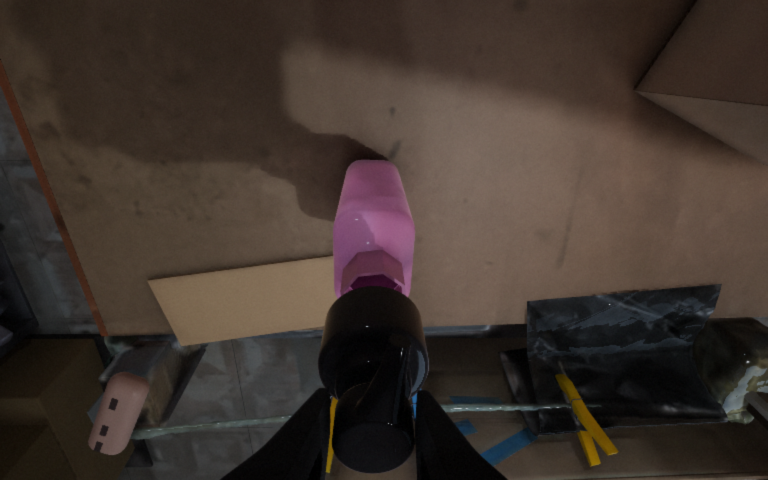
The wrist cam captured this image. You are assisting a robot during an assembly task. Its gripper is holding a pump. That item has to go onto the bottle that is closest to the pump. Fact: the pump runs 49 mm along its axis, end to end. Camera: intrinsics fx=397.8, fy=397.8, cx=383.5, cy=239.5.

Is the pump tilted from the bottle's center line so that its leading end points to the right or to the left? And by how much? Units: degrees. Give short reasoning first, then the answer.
Leading end at (373, 327)
30 mm back along its center line: (373, 390)
If it were straight, that would be at (374, 392)
The difference has a component of 0.9 px to the left
At about 3.39 px/mm, that's 0.9 / 3.39 = 0.3 mm
Its rear end leans asin(0.3 / 30) = 1° that way, so its leading end points to the right
So: 1° right
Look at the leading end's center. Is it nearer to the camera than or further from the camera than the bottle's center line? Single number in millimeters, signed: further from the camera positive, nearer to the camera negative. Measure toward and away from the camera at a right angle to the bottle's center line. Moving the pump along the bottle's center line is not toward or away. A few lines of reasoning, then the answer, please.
Leading end at (373, 327), bottle at (373, 299)
Gap along the axis ≈ 26.6 mm
Pushed straight on, it lands at (373, 287)
Its miss has a component of 12.7 px nearer to the camera
Scale that way ≈ 1.96 px/mm
Offset = 12.7 / 1.96 = 6.5 mm
So: -6.5
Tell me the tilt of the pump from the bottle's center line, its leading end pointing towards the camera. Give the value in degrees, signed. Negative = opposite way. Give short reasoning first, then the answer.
If it were straight, the pump would be seen about 39° from end-on
It's seen about 37° from end-on
Its rear end leans 39 - 37 = 2° nearer to the camera, so its leading end points further from the camera
So: -2
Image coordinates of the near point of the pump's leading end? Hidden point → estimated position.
(373, 285)
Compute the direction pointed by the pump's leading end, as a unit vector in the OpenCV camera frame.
[-0.02, -0.42, 0.91]
